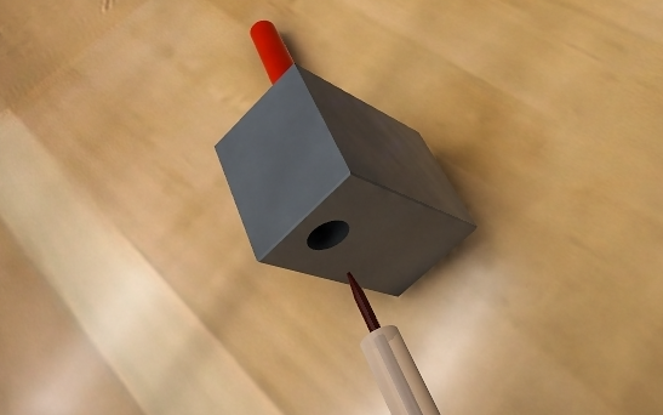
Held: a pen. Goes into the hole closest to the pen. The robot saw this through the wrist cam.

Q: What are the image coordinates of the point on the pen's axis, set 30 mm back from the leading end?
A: (409, 401)
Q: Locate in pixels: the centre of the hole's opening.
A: (328, 235)
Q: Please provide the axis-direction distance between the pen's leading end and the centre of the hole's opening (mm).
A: 10 mm
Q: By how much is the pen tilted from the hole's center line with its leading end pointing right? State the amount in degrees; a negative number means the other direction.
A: -1
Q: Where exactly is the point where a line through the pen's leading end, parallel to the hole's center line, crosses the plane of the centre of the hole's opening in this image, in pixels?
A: (332, 237)
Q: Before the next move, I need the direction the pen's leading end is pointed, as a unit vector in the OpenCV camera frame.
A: [-0.43, -0.69, 0.58]
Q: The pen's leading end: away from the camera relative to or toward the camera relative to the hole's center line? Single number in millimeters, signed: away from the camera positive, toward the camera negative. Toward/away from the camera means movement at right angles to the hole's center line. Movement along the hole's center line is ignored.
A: 1
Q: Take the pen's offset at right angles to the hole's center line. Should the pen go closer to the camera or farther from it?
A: Closer
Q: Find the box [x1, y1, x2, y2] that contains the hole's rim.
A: [306, 220, 349, 250]
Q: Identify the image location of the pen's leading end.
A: (348, 273)
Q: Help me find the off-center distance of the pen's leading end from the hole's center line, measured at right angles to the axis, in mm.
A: 2 mm
